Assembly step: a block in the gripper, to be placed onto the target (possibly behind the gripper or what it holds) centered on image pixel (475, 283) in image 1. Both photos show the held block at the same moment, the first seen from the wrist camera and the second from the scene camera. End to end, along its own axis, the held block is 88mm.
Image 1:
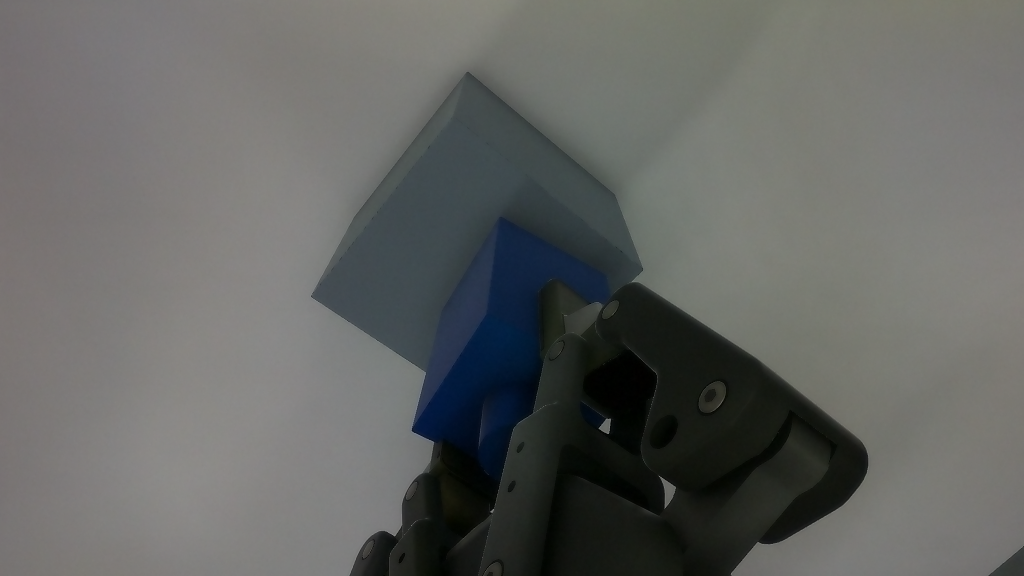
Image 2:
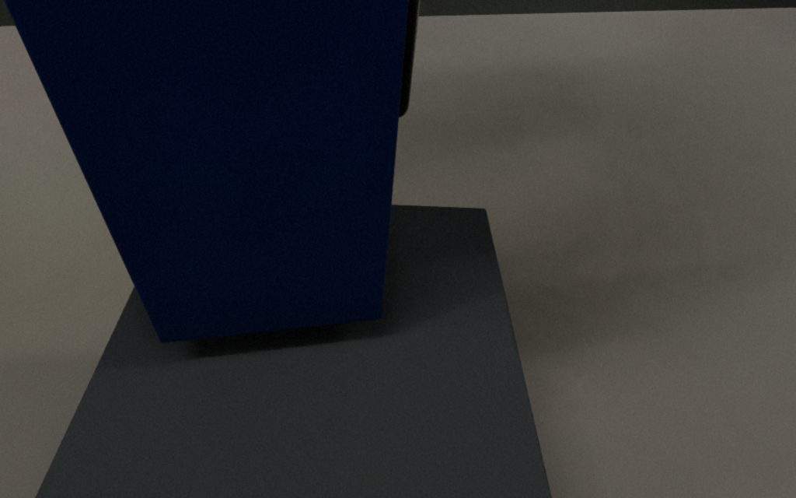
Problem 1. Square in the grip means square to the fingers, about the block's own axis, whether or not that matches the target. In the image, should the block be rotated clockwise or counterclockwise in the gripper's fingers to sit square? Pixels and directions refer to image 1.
clockwise
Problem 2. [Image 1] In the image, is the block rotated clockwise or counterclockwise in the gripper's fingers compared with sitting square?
counterclockwise
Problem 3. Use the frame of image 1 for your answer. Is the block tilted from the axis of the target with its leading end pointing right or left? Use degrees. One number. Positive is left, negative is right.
-2
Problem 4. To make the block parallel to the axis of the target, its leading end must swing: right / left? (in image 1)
Left
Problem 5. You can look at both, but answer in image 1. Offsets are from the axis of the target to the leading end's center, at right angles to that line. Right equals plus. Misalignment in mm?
17.7 mm
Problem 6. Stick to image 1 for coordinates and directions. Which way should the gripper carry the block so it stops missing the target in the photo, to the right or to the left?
It should carry it to the left.
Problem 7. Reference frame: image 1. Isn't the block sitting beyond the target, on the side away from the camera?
No
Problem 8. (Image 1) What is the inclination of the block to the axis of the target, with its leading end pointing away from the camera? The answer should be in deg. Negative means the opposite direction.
1
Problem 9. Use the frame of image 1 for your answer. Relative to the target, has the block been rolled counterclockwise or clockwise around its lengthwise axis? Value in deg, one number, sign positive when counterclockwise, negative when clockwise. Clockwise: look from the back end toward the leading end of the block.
10
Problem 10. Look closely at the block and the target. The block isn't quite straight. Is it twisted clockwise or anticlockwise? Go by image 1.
anticlockwise
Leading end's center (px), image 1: (522, 293)
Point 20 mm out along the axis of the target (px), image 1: (472, 309)
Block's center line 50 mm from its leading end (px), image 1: (519, 370)
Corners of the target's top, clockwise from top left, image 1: (453, 114), (645, 269), (493, 417), (309, 297)
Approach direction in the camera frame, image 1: [0.00, -0.47, 0.88]
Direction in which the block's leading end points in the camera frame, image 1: [0.03, -0.45, 0.89]
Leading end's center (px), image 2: (273, 253)
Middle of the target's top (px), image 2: (320, 324)
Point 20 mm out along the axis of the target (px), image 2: (316, 263)
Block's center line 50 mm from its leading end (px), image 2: (242, 42)
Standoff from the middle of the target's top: 9.3 mm
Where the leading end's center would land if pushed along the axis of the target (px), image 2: (276, 280)
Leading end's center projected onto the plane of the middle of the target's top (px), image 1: (522, 282)
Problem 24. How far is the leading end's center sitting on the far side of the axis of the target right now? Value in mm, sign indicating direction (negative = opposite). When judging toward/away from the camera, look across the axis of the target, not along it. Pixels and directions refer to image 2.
15.3
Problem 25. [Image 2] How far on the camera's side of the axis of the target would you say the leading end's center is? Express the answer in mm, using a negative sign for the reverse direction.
-15.3
